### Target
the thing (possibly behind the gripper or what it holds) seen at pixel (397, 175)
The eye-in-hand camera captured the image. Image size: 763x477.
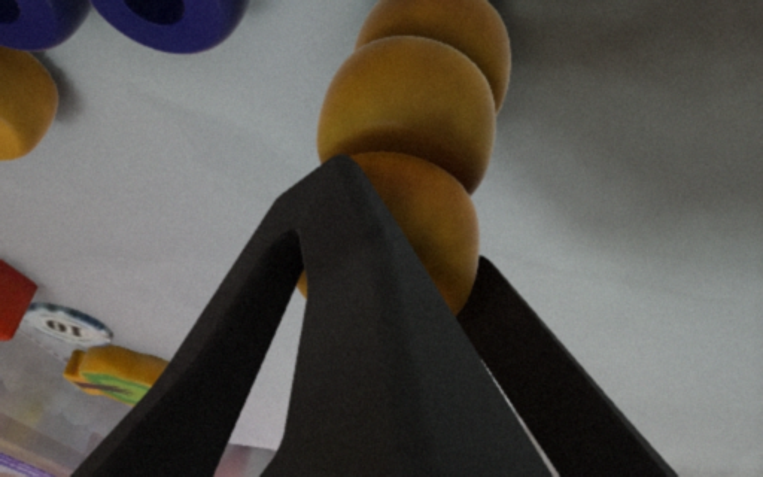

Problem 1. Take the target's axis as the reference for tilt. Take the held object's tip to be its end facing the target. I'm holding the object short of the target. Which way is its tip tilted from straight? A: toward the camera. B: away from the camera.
B
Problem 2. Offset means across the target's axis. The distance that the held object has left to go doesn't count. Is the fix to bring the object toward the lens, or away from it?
Toward the lens, 5 mm.
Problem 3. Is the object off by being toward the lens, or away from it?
Away from the lens, 5 mm.
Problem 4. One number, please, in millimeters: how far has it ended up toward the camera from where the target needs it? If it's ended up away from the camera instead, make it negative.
-5 mm
